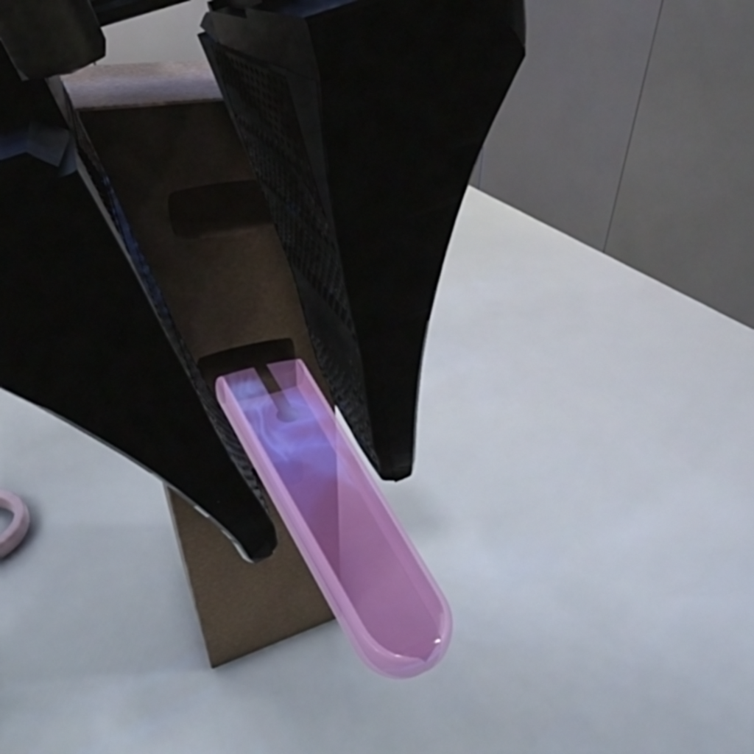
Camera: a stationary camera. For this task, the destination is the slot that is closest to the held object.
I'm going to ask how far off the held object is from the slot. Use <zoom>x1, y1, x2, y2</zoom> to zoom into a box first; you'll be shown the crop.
<zoom>140, 260, 550, 670</zoom>
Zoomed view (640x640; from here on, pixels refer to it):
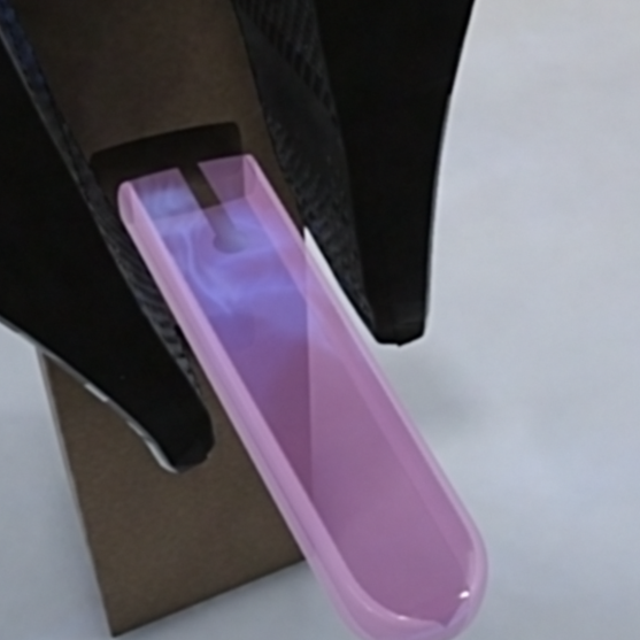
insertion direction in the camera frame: [-0.43, -0.52, 0.74]
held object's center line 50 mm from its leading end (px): (348, 467)
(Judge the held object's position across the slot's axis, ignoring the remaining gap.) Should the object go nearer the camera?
Yes
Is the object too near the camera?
No
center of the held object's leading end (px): (189, 189)
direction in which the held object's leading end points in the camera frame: [-0.44, -0.53, 0.72]
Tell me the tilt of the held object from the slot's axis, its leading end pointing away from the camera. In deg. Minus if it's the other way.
-1.4
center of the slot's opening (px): (168, 163)
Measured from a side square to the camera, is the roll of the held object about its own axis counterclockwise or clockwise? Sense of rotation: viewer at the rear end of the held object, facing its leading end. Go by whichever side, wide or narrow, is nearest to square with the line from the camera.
clockwise
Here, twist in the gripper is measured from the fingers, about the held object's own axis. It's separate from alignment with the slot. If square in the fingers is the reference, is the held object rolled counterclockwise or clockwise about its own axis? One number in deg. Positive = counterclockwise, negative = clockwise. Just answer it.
-14.6
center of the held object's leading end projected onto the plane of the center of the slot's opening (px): (178, 170)
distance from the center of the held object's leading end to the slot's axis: 1.9 mm
